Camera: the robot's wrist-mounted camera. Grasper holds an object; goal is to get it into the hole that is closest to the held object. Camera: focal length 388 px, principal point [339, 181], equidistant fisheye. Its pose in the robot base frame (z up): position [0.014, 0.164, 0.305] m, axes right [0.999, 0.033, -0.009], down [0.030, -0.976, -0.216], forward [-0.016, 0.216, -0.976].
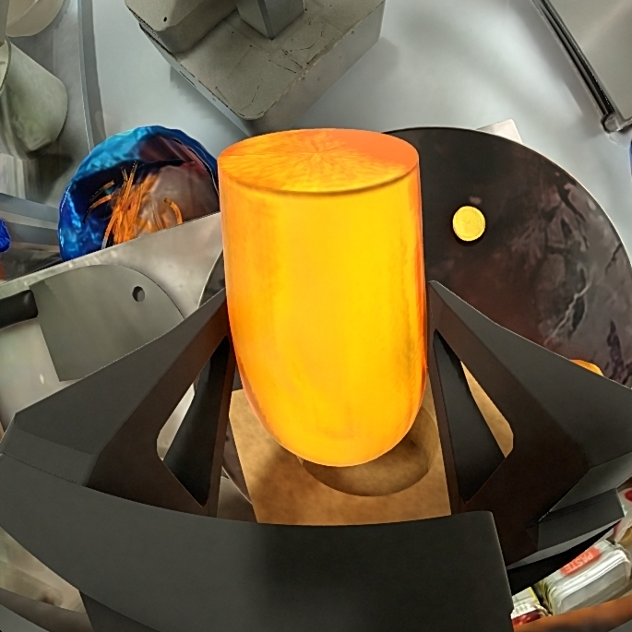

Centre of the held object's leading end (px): [335, 412]

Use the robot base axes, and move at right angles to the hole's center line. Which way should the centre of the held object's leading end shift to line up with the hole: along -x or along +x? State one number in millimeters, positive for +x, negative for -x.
10.4
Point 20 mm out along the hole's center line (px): [364, 413]
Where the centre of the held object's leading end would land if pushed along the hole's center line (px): [339, 455]
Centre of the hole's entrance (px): [364, 437]
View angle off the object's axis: 34.4 degrees
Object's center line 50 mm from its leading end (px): [326, 308]
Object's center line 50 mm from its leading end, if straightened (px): [326, 308]

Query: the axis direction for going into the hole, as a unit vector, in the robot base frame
[0.07, -0.83, -0.56]

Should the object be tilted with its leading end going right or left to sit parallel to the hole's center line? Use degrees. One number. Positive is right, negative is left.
0.0

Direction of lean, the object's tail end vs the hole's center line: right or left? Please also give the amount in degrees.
0.0 degrees
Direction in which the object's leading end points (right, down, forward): [0.04, 0.93, 0.37]

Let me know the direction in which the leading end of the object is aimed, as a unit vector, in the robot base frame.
[0.06, -0.83, -0.56]

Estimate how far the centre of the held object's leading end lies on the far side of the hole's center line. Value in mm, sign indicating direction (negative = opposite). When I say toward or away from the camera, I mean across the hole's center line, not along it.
-8.7

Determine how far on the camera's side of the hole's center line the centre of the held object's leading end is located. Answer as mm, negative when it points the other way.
8.7
